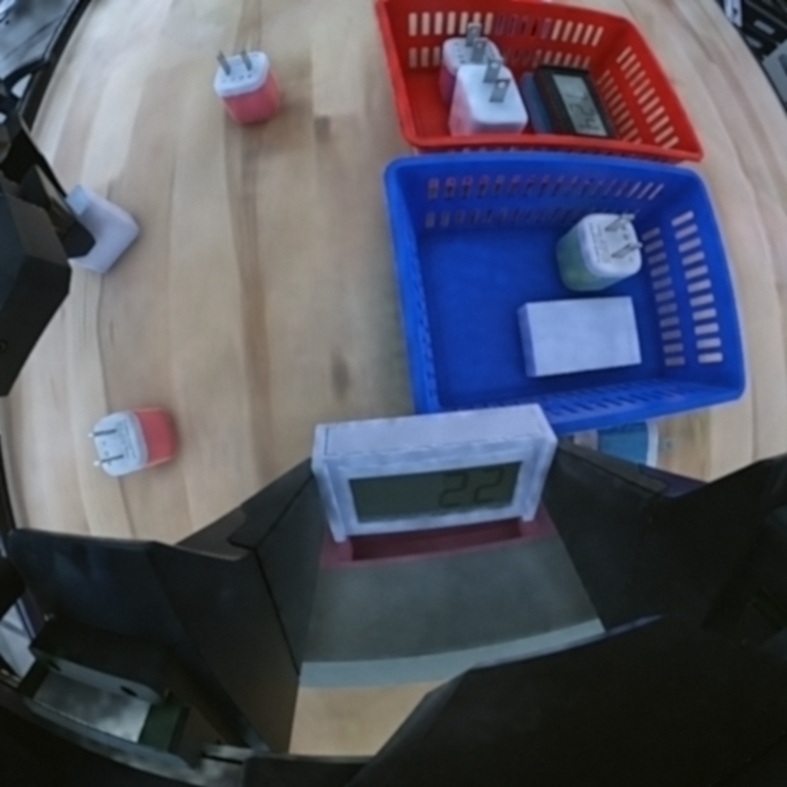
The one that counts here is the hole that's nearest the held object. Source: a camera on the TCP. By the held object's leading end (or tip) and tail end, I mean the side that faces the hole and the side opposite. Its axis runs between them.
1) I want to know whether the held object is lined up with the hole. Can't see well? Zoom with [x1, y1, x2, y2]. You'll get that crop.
[310, 220, 720, 630]
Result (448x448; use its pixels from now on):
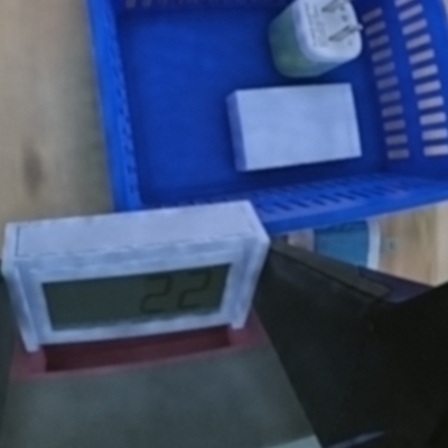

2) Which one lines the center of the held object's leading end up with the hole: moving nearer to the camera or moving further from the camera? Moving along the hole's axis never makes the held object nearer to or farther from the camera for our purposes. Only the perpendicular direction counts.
Further

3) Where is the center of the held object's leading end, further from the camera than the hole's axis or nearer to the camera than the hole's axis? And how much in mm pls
2.9 mm nearer

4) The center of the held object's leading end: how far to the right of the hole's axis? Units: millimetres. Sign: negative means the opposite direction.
-0.7

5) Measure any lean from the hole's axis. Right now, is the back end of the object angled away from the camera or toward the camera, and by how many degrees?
Toward the camera, 5 degrees

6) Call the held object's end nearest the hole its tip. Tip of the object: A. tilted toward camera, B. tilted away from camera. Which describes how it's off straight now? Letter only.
B

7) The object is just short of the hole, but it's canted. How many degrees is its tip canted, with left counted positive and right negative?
+4°

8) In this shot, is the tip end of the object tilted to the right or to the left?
It's tilted to the left.
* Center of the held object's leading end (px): (134,320)
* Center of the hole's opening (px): (138,334)
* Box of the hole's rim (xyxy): [30, 293, 251, 373]
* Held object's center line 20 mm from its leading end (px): (135,273)
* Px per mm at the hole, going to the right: 3.4
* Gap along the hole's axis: 9.8 mm
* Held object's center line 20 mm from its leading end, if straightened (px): (129,268)
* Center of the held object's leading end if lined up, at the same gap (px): (136,312)
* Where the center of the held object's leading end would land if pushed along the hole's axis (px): (136,342)
